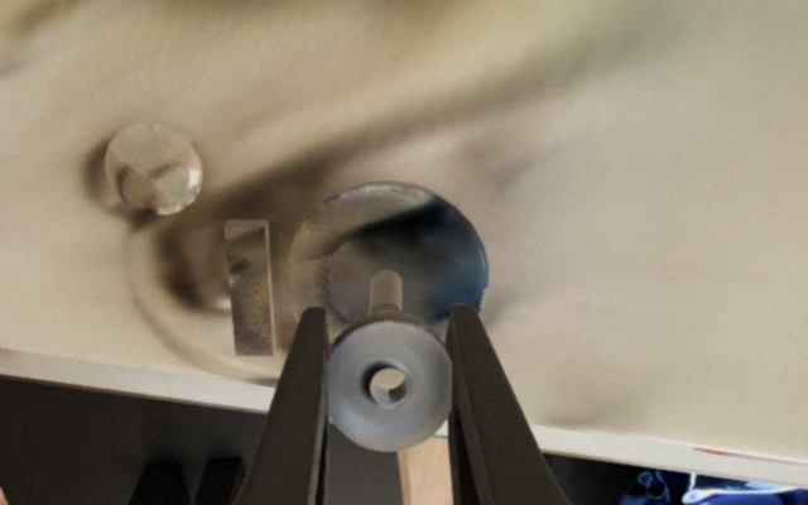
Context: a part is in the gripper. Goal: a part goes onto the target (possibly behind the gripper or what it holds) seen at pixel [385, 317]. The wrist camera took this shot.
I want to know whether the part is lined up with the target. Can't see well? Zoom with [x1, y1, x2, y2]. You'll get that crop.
[250, 280, 450, 480]
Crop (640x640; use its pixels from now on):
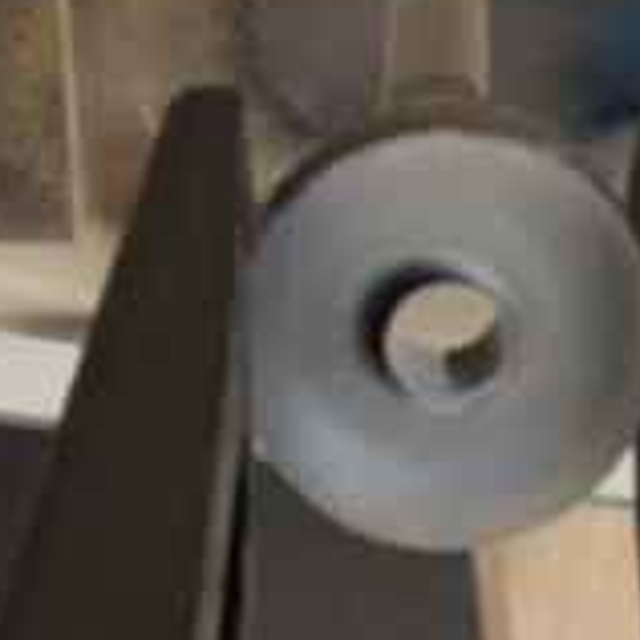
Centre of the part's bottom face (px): (442, 293)
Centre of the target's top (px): (434, 117)
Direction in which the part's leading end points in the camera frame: [-0.06, -0.13, 0.99]
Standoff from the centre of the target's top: 4.3 mm
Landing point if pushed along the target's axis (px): (443, 247)
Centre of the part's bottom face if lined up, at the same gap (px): (433, 161)
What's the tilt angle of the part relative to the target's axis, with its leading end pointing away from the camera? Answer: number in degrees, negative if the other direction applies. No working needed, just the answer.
18
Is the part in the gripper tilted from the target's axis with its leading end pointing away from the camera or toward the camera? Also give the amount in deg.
Away, 18°
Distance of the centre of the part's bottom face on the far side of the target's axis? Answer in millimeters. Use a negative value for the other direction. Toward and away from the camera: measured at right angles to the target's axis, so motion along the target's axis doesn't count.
8.0
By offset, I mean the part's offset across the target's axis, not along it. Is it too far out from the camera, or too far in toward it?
Too far out from the camera, 8.0 mm.
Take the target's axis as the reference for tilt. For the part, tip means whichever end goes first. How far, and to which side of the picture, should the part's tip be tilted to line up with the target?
2° to the right
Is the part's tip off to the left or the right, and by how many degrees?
The left, 2°
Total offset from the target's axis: 8.1 mm
